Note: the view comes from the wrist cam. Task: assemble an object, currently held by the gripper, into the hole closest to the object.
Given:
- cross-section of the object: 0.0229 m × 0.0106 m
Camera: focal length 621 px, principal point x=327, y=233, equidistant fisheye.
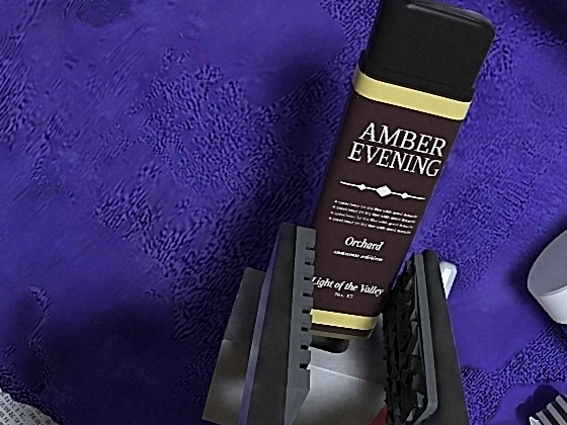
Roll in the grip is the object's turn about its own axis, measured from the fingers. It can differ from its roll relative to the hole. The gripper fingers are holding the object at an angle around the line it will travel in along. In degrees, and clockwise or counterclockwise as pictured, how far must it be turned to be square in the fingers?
2 degrees, clockwise
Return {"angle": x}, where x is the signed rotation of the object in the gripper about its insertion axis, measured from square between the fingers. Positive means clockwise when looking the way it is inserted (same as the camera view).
{"angle": -2}
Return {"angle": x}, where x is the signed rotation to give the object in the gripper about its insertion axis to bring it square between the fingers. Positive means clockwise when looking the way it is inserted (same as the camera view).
{"angle": 2}
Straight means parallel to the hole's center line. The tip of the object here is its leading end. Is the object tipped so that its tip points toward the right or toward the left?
Its tip points toward the right.
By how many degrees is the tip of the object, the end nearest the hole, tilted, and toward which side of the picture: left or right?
3° to the right
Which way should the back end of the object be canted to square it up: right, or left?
It should be canted right.
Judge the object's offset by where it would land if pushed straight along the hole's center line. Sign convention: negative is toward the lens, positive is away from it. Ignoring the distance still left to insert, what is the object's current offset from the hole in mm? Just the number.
2
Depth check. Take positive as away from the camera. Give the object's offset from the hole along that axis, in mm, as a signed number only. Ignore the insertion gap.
+2
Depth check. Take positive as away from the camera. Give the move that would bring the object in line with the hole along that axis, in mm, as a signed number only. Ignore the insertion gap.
-2
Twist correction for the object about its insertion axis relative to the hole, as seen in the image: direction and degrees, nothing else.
clockwise 10°
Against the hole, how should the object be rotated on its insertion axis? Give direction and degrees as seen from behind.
Clockwise 10°
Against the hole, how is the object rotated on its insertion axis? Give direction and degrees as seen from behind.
Anticlockwise 10°
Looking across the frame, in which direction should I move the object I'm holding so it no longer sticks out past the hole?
To the left.
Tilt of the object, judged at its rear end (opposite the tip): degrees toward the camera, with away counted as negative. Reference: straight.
-6°
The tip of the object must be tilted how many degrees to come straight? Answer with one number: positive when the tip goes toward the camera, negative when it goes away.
-6°
